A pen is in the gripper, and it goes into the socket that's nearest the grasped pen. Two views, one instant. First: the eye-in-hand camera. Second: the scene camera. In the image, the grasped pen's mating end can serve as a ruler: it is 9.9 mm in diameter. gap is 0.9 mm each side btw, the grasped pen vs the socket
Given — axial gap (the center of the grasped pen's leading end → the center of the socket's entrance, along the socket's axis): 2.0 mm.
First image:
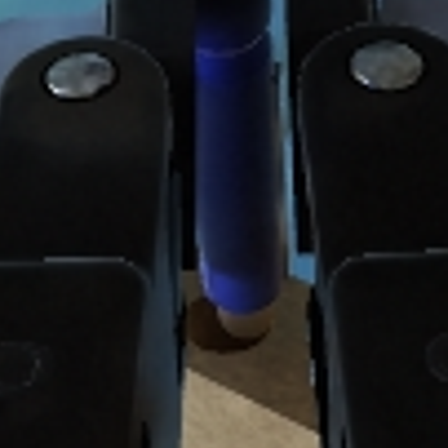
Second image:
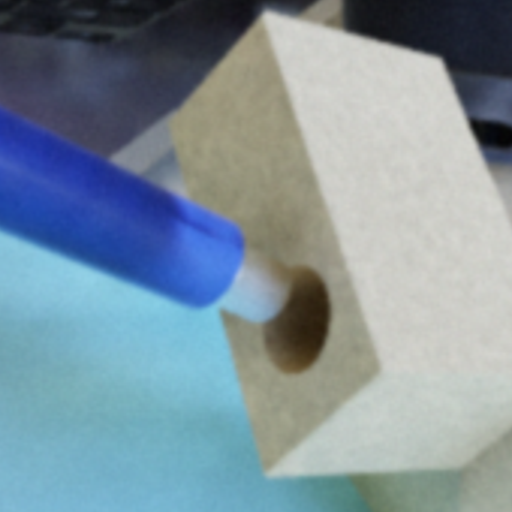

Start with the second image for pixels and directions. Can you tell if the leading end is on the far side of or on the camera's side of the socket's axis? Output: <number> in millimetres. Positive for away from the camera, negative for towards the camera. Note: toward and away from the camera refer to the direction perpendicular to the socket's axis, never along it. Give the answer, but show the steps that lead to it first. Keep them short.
The second image: leading end at (272, 294), socket at (295, 319)
The first image: leading end at (246, 317), socket at (227, 320)
Let g be the gap along the axis, d the offset away from the second image's camera, and s the offset downward in the second image
s ≈ -2.5 mm
In the second image it looks 2.7 mm out along the axis: 0.8 g + 0.6 d + 0.01 s = 2.7
In the first image it looks 2.5 mm across the axis (right is positive): 0.96 d - 0.29 s = 2.5
Solving: g = 2.0 mm, d = 1.8 mm
So: +1.8
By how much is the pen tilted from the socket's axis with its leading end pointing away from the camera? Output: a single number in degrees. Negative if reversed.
+5
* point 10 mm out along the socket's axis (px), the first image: (223, 261)
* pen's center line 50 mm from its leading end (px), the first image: (231, 71)
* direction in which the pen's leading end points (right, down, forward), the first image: [0.05, 0.68, 0.73]
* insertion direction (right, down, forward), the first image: [0.06, 0.85, 0.52]
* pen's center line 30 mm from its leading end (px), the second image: (38, 190)
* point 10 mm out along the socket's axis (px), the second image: (216, 314)
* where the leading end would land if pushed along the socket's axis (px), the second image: (288, 295)
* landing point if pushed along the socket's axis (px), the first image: (247, 329)
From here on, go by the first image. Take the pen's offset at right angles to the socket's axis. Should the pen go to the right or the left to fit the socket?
It should go to the left.
